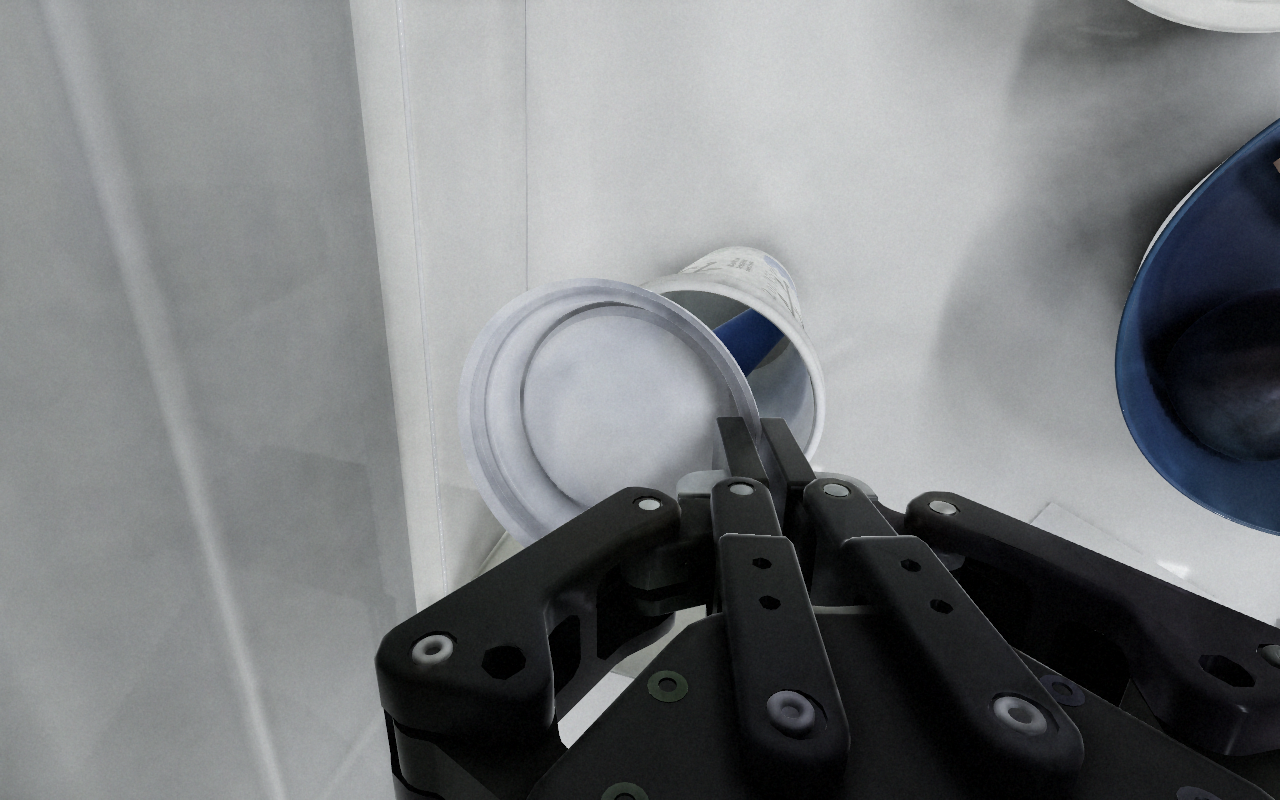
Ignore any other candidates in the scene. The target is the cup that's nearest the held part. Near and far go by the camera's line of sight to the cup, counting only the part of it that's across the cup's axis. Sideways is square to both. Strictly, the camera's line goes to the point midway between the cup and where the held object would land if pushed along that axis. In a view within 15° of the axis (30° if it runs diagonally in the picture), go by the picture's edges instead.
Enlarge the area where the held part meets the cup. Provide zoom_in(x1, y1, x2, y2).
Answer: zoom_in(360, 20, 990, 650)
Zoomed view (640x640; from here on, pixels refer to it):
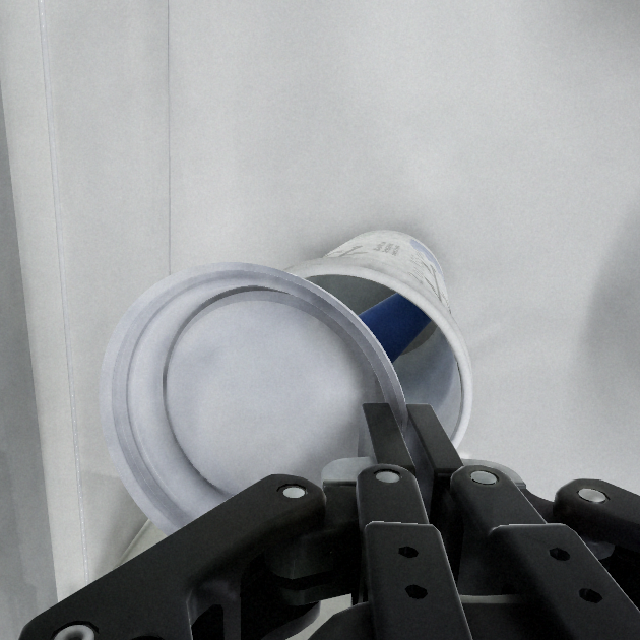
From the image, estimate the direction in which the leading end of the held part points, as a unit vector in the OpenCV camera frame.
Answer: [0.34, -0.30, 0.89]
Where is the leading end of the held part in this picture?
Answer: (269, 407)
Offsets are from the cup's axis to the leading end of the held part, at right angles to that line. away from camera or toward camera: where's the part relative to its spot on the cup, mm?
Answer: toward camera, 4 mm
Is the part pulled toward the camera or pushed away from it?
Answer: pulled
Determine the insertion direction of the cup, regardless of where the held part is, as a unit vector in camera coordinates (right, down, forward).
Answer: [0.26, -0.42, 0.87]
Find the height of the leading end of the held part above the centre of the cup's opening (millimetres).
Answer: 37 mm
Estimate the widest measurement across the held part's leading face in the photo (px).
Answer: 247 px
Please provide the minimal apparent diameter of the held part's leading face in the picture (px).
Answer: 215 px
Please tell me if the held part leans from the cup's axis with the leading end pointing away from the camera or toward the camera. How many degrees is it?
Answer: Away, 4 deg
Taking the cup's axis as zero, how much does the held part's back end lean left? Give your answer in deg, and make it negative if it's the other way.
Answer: 7
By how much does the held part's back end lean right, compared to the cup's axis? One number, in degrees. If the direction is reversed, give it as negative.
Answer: -7
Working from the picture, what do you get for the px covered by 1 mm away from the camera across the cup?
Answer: 2.5
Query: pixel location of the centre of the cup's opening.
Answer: (338, 391)
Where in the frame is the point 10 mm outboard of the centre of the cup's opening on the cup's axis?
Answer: (333, 404)
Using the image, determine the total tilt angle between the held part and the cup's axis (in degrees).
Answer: 8 deg
